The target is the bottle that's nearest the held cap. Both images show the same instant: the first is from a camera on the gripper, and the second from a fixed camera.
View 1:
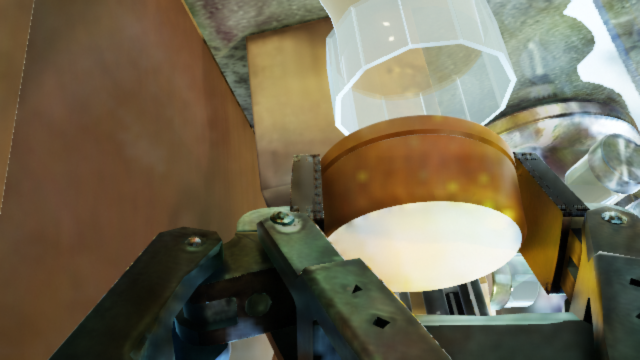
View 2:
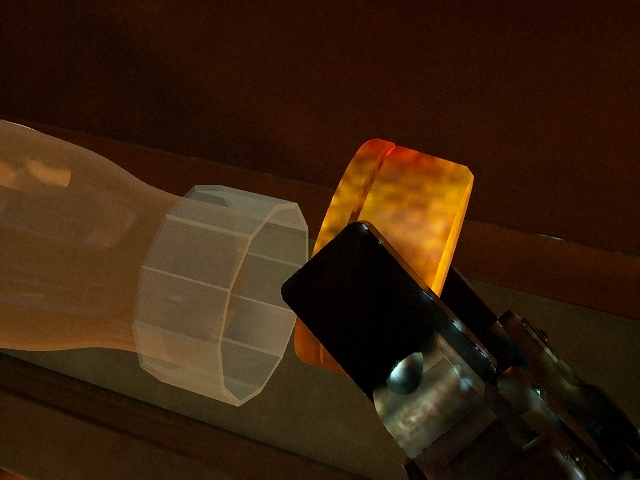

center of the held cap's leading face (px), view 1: (412, 175)
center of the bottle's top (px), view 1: (423, 103)
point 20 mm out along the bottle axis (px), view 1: (440, 168)
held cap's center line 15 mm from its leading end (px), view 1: (417, 222)
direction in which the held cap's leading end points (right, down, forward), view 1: [-0.01, -0.82, 0.57]
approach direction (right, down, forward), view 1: [-0.12, -0.86, 0.49]
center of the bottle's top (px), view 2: (269, 303)
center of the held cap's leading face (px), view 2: (338, 249)
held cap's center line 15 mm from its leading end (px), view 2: (401, 270)
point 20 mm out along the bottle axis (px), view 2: (351, 326)
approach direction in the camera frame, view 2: [-0.92, -0.23, 0.31]
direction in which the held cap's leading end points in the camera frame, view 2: [-0.93, -0.31, 0.20]
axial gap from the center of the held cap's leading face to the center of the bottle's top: 12 mm
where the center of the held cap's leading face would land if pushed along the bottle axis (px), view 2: (288, 236)
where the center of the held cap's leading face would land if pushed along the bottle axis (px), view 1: (403, 138)

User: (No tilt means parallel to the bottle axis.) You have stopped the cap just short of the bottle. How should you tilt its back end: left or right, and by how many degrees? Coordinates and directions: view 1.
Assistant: Right, 5°

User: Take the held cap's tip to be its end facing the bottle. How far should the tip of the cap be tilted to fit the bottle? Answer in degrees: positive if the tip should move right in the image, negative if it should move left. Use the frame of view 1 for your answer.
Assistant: -5°

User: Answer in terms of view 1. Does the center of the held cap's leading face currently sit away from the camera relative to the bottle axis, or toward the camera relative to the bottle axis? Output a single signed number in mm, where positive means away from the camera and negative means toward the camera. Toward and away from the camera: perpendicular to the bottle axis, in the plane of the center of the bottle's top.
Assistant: +14

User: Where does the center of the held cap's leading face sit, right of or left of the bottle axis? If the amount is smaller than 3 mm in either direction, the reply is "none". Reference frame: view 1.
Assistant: left

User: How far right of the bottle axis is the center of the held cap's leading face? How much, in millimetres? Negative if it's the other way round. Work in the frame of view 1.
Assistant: -7

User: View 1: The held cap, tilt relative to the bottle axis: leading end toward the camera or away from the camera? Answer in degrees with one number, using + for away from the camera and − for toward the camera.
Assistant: +6

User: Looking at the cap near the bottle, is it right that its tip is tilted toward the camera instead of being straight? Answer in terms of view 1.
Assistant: No

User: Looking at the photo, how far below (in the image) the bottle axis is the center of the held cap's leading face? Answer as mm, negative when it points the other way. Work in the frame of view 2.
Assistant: -16

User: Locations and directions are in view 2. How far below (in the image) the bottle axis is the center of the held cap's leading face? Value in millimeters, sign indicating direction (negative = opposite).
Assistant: -16
